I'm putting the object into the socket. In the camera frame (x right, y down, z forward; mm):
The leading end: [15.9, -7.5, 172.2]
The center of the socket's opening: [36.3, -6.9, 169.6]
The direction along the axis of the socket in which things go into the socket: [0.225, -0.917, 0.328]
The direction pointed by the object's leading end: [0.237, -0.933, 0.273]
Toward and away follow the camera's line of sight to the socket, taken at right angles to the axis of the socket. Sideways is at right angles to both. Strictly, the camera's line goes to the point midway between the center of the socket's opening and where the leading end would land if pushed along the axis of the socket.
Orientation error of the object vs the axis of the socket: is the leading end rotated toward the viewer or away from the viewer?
toward
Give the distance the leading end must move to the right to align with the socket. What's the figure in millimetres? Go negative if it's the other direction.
+20.3
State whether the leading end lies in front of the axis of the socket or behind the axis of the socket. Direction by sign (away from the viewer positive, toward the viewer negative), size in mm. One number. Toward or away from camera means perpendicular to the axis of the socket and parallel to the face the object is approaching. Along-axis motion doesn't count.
+0.8
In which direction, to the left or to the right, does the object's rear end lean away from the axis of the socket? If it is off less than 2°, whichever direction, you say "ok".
ok
